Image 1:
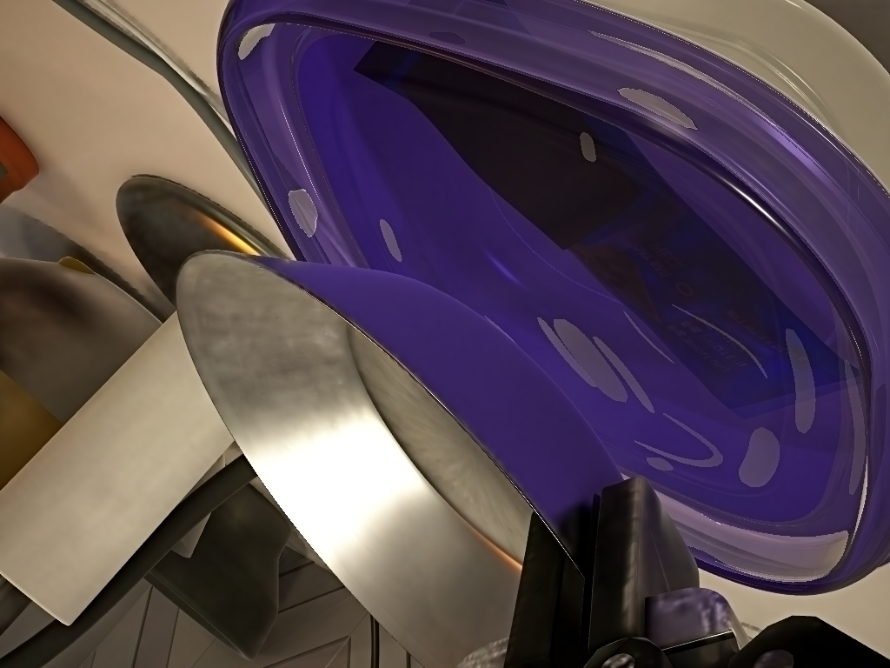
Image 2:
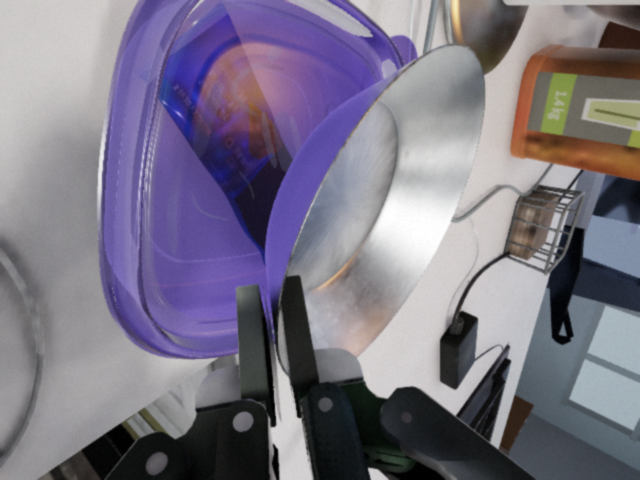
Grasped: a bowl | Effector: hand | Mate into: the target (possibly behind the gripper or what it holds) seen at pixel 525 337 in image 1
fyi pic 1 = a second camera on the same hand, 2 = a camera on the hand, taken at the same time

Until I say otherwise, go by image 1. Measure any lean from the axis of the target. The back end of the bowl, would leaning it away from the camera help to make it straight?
Yes
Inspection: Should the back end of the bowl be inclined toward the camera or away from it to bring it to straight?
The back end should be inclined 4.0° away from the camera.
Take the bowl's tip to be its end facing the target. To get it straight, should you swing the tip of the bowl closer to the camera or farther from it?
closer
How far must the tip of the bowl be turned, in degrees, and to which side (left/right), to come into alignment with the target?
9.2 degrees, left
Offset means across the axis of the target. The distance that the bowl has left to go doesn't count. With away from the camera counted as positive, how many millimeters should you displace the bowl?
2.2 mm
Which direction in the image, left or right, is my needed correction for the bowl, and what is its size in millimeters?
Left, 7.0 mm
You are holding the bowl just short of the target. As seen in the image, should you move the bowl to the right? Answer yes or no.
No
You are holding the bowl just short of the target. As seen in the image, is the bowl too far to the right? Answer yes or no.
Yes
